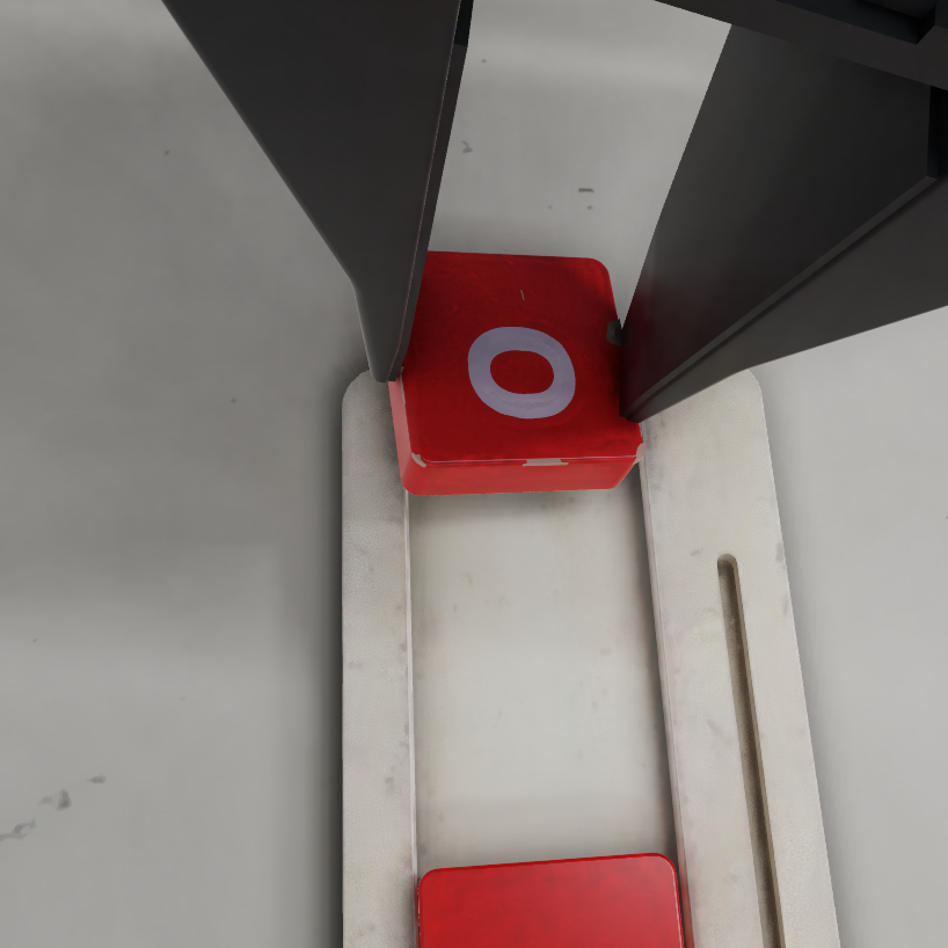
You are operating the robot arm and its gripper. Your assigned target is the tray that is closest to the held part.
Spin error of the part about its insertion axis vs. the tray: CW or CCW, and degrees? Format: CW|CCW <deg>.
CCW 6

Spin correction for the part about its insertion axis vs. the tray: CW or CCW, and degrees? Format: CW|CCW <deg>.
CW 6

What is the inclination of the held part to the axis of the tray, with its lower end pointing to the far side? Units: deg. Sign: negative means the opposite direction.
-2

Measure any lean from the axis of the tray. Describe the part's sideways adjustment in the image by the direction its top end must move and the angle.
Left, 13°

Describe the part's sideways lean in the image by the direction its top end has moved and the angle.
Right, 13°

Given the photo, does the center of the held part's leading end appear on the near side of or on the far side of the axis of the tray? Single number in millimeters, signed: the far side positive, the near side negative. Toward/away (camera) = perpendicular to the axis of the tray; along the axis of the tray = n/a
31

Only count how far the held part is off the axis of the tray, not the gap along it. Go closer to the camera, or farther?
Closer.

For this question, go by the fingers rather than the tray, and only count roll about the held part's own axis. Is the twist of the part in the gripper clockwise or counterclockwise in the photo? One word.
counterclockwise

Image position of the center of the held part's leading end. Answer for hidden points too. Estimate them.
(501, 389)

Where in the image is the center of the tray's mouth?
(535, 616)

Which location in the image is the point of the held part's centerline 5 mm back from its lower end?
(509, 371)

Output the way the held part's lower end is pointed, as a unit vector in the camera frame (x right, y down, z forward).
[-0.30, 0.34, 0.89]

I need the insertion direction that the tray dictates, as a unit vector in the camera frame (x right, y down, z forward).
[-0.08, 0.33, 0.94]

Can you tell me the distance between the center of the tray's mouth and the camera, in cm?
14.7 cm

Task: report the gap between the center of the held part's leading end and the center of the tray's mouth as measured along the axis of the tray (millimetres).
5 mm

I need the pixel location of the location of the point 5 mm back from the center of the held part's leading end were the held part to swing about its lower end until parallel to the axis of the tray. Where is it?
(501, 371)

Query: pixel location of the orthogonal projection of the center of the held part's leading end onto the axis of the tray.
(537, 604)

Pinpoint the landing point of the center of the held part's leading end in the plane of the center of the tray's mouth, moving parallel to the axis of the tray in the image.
(500, 408)
